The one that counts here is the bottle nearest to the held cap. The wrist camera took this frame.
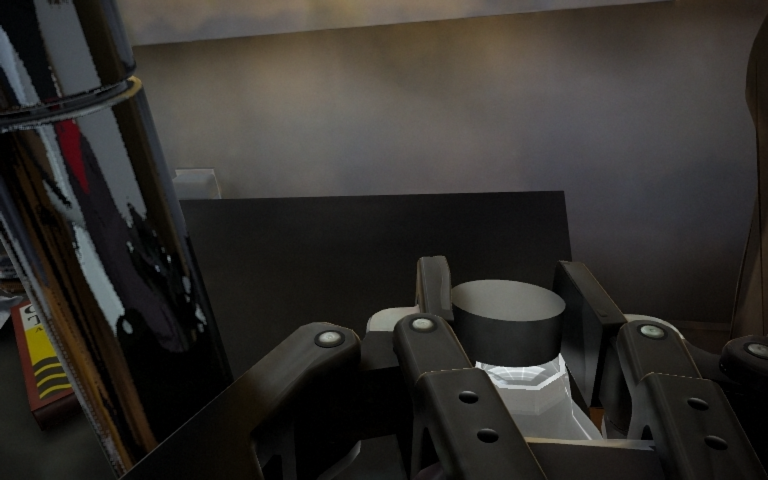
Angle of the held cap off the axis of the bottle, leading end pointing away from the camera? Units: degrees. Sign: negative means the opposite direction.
-15

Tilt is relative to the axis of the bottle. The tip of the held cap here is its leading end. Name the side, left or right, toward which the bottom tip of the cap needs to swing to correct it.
right

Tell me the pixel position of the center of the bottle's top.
(519, 358)

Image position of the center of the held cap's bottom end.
(502, 341)

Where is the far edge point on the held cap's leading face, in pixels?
(501, 319)

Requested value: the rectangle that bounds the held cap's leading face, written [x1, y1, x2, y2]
[446, 319, 560, 367]

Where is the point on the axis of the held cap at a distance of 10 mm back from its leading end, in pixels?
(505, 305)

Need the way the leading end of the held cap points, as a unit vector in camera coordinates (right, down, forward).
[-0.02, 0.96, 0.27]

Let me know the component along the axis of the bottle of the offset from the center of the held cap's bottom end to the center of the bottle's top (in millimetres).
6.1 mm

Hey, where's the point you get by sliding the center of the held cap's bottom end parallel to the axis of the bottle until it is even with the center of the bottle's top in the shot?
(503, 359)
